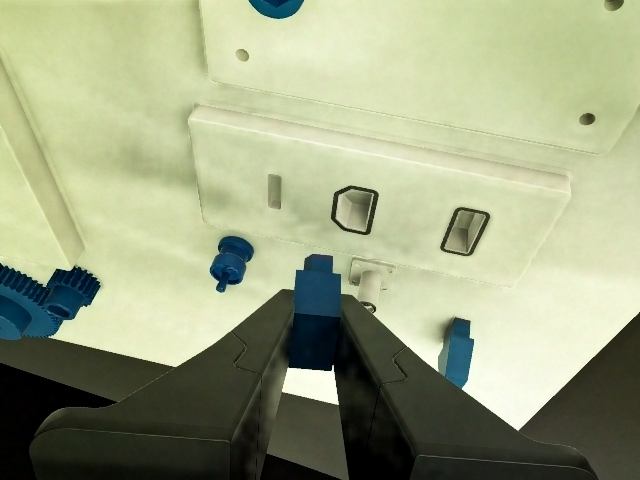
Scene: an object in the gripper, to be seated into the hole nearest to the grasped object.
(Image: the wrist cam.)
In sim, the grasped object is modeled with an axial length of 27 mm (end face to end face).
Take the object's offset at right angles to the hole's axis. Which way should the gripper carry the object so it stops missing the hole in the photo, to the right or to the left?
It should carry it to the right.

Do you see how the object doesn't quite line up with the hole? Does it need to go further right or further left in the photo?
It needs to go further right.

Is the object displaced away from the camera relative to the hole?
No

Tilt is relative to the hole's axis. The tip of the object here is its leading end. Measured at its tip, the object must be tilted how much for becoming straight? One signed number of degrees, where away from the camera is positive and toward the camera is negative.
-15°

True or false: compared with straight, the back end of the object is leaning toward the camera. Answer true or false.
true

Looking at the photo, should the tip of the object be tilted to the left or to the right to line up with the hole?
To the right.
